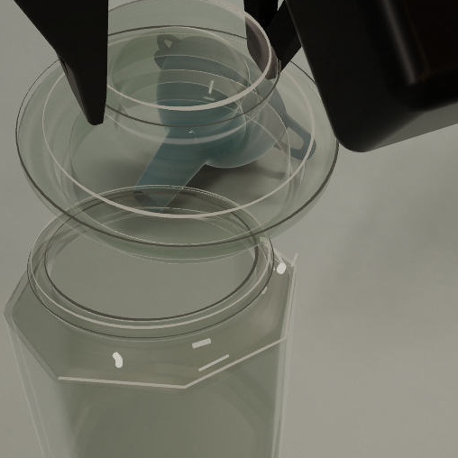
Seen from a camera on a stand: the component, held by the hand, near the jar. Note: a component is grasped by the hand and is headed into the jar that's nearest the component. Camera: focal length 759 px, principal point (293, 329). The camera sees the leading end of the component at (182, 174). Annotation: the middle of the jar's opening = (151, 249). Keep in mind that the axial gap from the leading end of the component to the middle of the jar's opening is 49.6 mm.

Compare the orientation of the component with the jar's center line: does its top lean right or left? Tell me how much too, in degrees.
Right, 1°

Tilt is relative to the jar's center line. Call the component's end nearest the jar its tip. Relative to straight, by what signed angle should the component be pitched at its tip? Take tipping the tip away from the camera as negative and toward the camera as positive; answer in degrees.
+14°

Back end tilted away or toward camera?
toward

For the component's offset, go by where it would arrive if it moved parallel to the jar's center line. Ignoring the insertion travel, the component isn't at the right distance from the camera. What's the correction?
Move it farther from the camera.

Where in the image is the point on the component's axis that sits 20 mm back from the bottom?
(181, 127)

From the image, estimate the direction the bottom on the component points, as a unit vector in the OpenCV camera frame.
[-0.11, 0.55, 0.83]

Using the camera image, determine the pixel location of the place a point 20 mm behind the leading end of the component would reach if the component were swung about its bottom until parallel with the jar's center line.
(179, 117)

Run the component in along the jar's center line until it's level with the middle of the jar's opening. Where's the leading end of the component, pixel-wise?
(188, 290)
